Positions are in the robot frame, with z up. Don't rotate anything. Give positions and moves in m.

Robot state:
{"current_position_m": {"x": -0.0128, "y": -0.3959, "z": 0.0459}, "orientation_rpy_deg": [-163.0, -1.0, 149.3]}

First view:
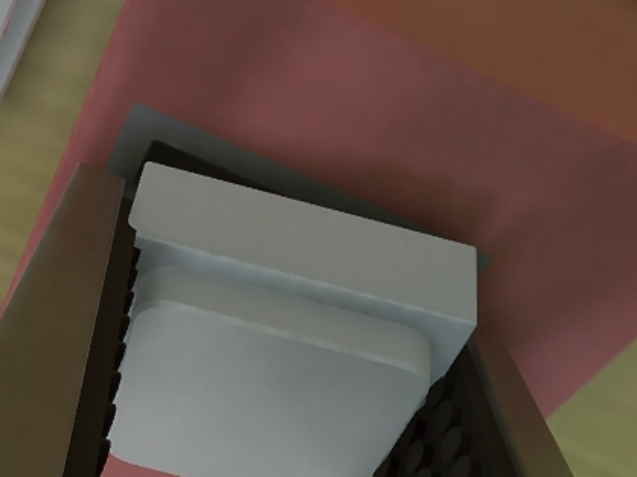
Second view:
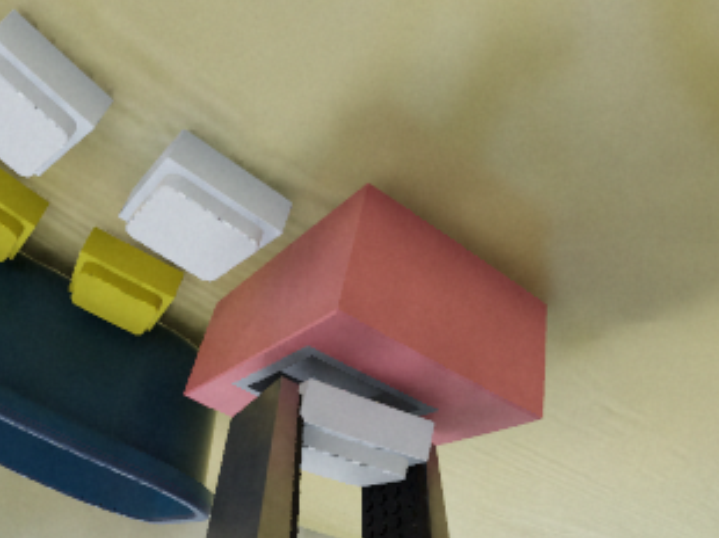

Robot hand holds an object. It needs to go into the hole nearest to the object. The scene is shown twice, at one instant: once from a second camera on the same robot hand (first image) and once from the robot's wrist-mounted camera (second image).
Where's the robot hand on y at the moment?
-0.3959
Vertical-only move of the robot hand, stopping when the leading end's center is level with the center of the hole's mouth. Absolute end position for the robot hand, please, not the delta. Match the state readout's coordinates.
{"x": -0.0128, "y": -0.3959, "z": 0.0412}
